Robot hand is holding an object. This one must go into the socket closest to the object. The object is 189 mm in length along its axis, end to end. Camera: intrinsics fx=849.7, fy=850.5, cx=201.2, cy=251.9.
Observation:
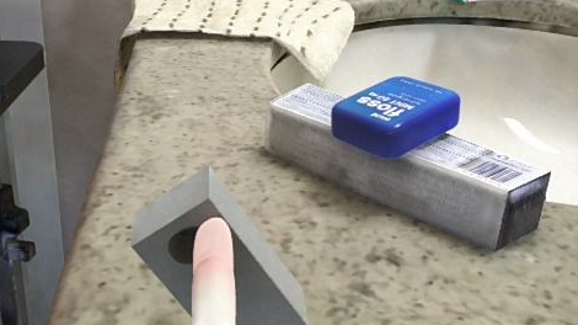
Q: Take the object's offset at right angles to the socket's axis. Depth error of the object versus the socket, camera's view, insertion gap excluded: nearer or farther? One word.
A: nearer
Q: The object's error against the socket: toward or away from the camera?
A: Toward
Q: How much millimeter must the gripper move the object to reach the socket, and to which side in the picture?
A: 6.9 mm to the left
